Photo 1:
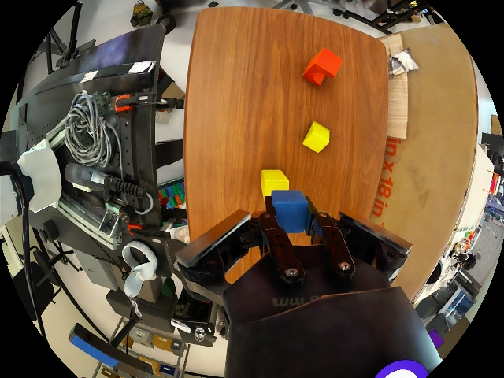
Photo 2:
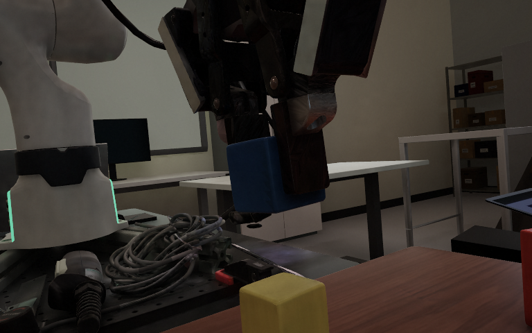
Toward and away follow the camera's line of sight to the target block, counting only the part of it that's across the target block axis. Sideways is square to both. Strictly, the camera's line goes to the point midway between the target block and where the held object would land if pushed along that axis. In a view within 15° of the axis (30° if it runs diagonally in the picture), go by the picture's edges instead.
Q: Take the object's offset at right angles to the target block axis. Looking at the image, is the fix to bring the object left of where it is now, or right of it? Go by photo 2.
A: The fix is to bring it left.

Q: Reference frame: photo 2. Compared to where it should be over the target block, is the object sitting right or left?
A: right

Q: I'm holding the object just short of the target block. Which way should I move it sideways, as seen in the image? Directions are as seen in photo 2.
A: Left.

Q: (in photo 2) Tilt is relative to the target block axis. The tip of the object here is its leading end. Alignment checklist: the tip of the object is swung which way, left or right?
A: right

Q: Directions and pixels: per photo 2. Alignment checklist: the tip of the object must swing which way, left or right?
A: left

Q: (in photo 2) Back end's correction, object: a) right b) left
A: a
